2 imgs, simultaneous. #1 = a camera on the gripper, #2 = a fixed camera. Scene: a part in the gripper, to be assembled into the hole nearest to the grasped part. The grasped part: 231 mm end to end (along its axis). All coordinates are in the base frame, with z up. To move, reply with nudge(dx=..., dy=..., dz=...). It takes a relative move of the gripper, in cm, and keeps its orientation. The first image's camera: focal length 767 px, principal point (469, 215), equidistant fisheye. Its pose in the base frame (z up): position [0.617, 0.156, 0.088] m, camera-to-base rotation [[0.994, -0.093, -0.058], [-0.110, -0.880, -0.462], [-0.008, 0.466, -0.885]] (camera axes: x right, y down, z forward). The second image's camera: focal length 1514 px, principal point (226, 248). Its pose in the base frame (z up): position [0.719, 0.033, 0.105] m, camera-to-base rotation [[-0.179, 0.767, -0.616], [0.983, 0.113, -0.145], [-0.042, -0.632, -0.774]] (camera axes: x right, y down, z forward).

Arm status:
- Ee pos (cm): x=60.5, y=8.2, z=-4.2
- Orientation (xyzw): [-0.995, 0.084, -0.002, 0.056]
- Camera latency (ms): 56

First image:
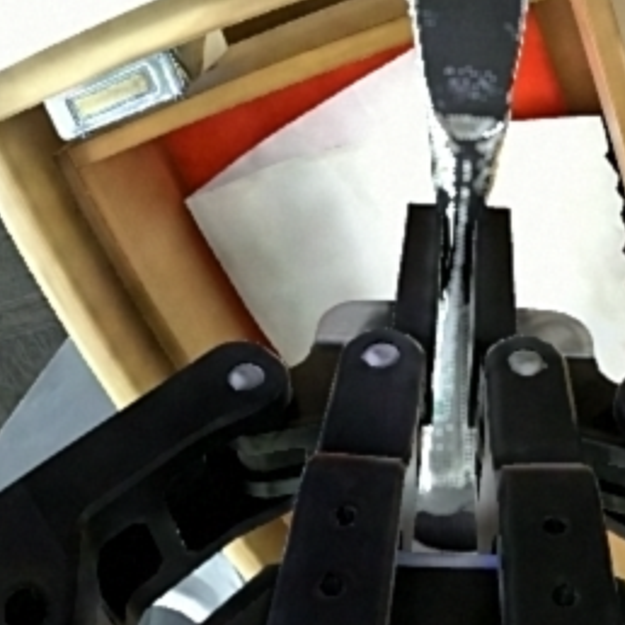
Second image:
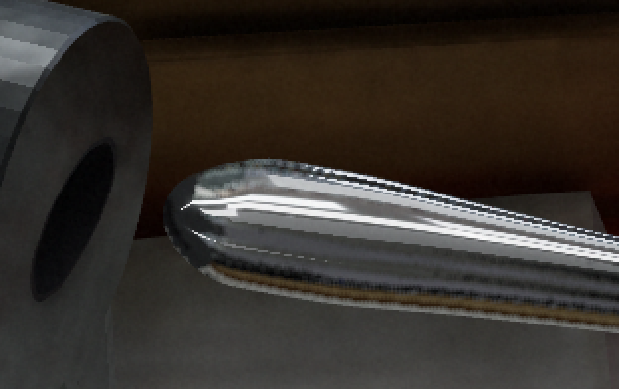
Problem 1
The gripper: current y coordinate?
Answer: 8.2 cm

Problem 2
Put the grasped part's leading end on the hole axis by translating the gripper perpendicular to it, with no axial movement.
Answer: nudge(dx=0.4, dy=-0.1, dz=-0.3)

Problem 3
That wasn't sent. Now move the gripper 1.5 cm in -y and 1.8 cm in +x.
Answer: nudge(dx=1.8, dy=-1.5, dz=0.0)
